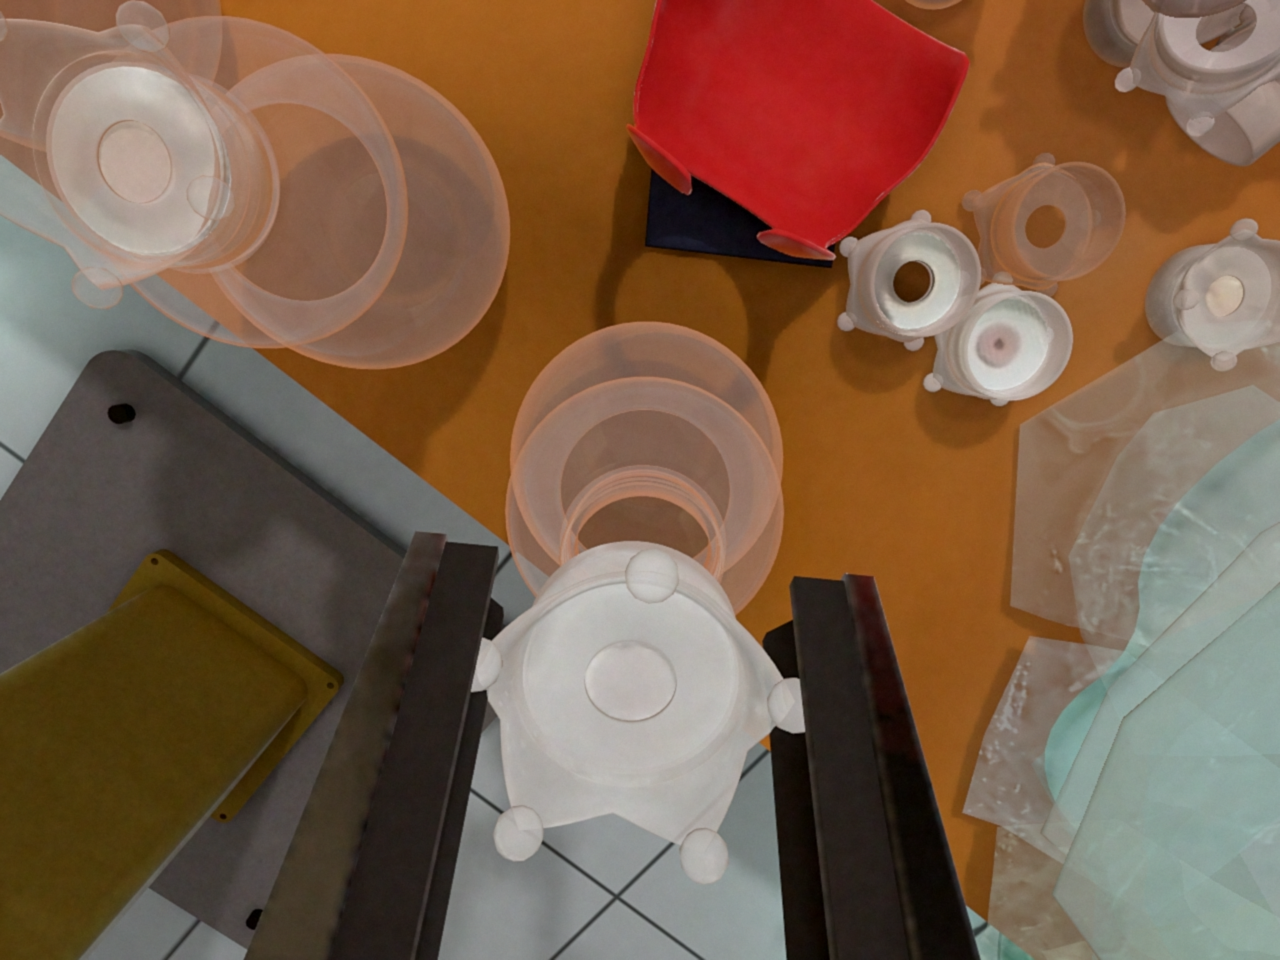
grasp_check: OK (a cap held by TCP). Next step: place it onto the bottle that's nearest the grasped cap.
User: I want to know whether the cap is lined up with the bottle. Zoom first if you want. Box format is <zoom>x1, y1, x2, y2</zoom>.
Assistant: <zoom>450, 330, 850, 730</zoom>
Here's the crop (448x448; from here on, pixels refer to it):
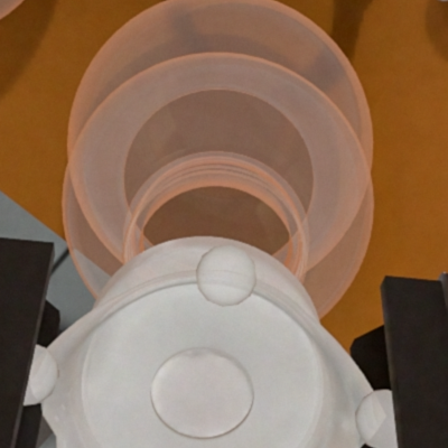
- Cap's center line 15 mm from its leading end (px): x=202, y=395
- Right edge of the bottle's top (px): x=305, y=267
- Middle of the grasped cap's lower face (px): x=204, y=348
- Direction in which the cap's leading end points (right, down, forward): [0.01, -0.23, 0.97]

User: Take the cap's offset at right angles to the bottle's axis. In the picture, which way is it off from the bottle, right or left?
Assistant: left

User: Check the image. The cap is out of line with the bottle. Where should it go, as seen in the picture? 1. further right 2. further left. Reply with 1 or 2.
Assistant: 1
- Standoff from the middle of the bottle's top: 31.7 mm
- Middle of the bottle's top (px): x=213, y=262
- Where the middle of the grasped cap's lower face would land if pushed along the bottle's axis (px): x=208, y=275

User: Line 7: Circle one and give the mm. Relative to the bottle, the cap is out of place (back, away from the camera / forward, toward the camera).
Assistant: Back, away from the camera, 2.7 mm
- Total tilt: 1.3°
